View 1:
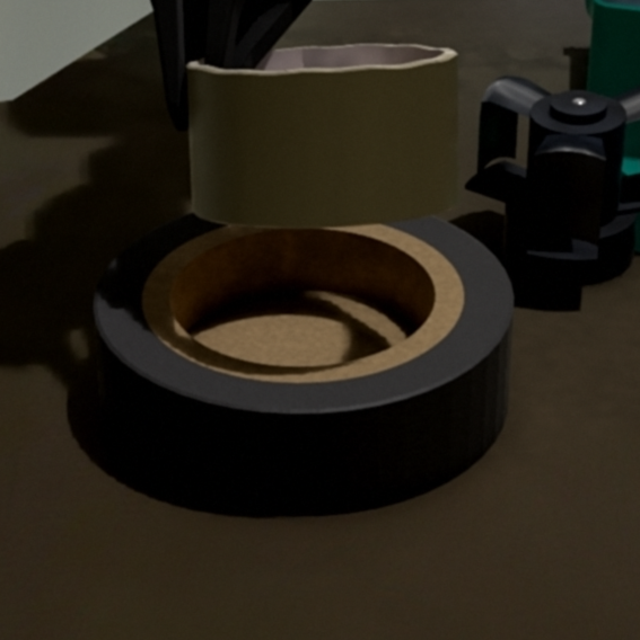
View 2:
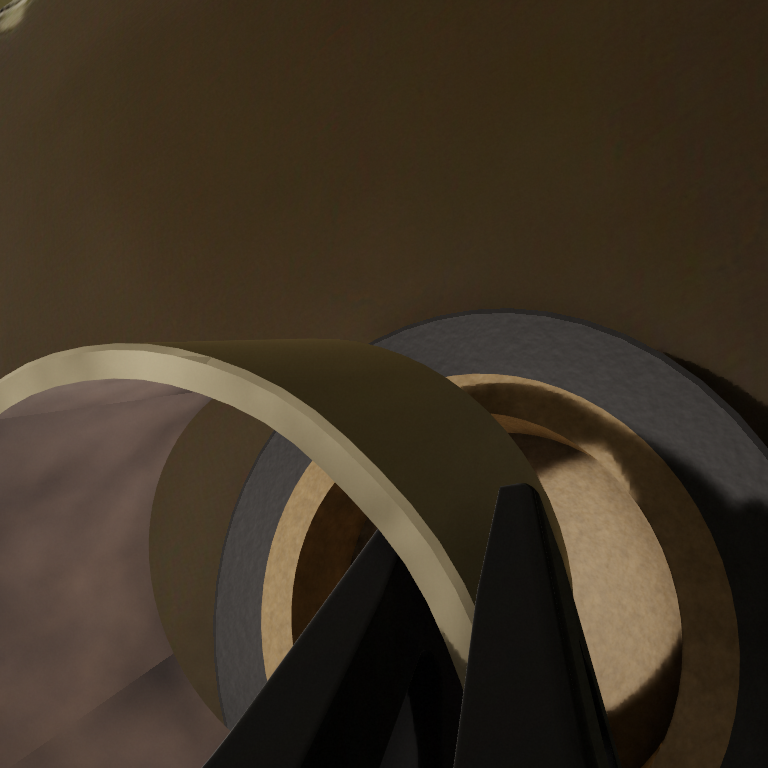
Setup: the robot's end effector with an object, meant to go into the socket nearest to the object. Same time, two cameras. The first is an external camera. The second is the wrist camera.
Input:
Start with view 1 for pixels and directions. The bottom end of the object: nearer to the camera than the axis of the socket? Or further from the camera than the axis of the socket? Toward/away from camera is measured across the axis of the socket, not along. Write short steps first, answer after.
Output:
View 1: leading end at x=324, y=206, socket at x=301, y=293
View 2: leading end at x=325, y=579, socket at x=458, y=612
Let g be the gap along the axis, d the offset away from view 1's camera, and s the offset to the right in view 1
s ≈ 7.7 mm
In view 1 it looks 27.8 mm out along the axis: 0.85 g + 0.52 d = 27.8
In view 2 it looks -8.5 mm across the axis (down is positive): 1.0 d + 0.08 s = -8.5
Solving: g = 38.3 mm, d = -9.1 mm
So: nearer
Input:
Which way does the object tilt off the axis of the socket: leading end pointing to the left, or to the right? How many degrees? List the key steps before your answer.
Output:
Leading end at x=324, y=206
30 mm back along its center line: x=322, y=111
If it were straight, that would be at x=324, y=121
The difference has a component of 1.9 px to the left
At about 3.22 px/mm, that's 1.9 / 3.22 = 0.6 mm
Its back end leans asin(0.6 / 30) = 1° that way, so its leading end points to the right
So: right, 1 degree
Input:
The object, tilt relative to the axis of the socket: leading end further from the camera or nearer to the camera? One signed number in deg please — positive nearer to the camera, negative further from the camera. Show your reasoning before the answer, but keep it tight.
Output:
If it were straight, the object would be seen about 61° from end-on
It's seen about 81° from end-on
Its back end leans 81 - 61 = 20° further from the camera, so its leading end points nearer to the camera
So: 20
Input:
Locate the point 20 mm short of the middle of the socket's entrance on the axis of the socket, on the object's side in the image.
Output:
x=301, y=241
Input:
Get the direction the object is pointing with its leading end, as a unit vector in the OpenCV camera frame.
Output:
[0.05, 0.97, 0.25]
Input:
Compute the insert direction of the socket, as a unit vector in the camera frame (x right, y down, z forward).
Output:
[0.06, 0.82, 0.57]
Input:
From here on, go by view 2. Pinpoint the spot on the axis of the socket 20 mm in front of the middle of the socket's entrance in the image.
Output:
x=418, y=617
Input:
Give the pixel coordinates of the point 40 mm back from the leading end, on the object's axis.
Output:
x=176, y=697
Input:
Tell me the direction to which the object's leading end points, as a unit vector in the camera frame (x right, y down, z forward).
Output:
[0.36, -0.08, 0.93]
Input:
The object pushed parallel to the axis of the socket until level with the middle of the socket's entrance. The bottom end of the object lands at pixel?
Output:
x=418, y=577
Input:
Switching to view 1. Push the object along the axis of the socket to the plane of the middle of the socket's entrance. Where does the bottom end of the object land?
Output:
x=325, y=307
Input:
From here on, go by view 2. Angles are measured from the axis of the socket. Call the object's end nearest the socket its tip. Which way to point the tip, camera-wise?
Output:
Toward the camera.
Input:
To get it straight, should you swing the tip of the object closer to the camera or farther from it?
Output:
closer
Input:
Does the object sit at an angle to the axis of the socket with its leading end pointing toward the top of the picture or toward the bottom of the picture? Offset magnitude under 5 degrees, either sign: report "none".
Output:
up
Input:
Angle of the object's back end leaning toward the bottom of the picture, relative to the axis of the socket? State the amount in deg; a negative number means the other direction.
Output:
20
